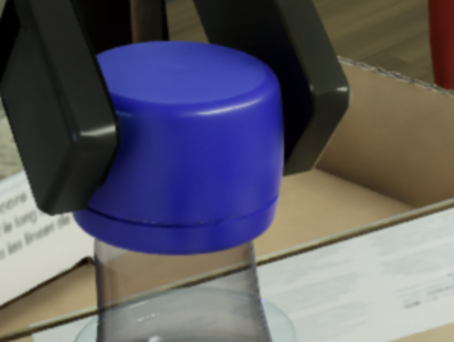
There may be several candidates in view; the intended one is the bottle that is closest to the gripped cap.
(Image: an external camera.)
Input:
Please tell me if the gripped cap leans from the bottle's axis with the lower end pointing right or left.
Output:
Left
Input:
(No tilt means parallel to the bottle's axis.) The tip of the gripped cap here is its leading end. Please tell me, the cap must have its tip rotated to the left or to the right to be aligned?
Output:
To the right.
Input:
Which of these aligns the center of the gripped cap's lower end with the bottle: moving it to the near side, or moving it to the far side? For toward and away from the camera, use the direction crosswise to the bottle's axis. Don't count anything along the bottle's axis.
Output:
Far side
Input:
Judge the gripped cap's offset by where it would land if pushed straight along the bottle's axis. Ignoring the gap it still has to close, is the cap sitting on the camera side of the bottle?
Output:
Yes
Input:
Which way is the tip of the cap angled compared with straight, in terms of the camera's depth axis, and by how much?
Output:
Toward the camera, 5°
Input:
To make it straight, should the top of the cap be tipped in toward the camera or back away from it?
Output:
It should be tipped 5 degrees in toward the camera.
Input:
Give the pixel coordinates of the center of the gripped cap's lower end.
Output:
[173, 215]
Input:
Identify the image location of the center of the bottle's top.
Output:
[172, 237]
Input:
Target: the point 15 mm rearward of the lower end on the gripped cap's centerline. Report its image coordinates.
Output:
[175, 116]
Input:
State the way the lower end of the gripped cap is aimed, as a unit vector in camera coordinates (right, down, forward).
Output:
[-0.04, 0.93, 0.37]
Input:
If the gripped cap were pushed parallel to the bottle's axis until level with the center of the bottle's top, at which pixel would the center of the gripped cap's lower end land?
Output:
[176, 242]
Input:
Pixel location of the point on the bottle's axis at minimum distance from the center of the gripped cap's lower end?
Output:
[170, 210]
